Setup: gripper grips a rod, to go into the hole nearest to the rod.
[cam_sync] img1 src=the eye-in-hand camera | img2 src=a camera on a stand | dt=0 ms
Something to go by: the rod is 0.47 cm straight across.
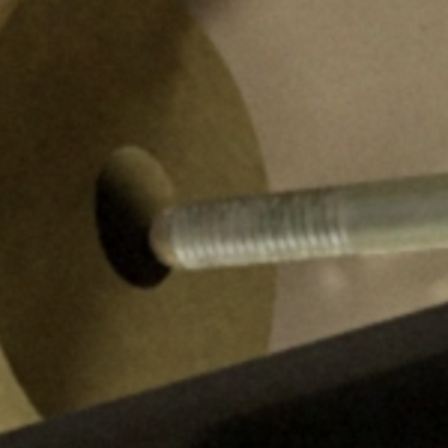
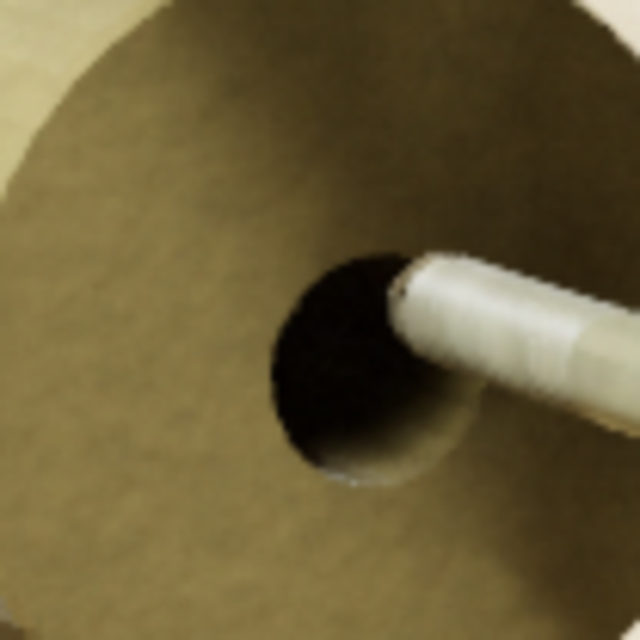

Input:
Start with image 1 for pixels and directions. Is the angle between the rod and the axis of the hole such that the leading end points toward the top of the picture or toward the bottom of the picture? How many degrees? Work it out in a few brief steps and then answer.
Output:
Leading end at [158, 238]
10 mm back along its center line: [281, 226]
If it were straight, that would be at [281, 218]
The difference has a component of 7.4 px toward the bottom of the picture
At about 15.11 px/mm, that's 7.4 / 15.11 = 0.5 mm
Its rear end leans asin(0.5 / 10) = 3° that way, so its leading end points toward the top of the picture
Final answer: up, 3°

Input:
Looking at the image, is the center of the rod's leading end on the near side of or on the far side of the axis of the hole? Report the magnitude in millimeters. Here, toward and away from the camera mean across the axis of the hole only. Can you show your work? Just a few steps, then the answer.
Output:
Image 1: leading end at [158, 238], hole at [138, 217]
Image 2: leading end at [420, 299], hole at [380, 371]
Let g be the gap along the axis, d the offset away from image 1's camera, and s the offset downward in image 1
s ≈ 1.7 mm
In image 1 it looks 1.1 mm out along the axis: 0.82 g + 0.58 d = 1.1
In image 2 it looks -3.4 mm across the axis (down is positive): 1.0 d + 0.06 s = -3.4
Solving: g = 3.8 mm, d = -3.5 mm
Final answer: near side, 3.5 mm
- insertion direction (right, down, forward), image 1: [-0.86, 0.18, 0.48]
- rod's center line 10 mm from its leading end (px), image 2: [541, 341]
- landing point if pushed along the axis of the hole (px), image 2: [371, 282]
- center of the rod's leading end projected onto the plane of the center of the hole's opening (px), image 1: [113, 246]
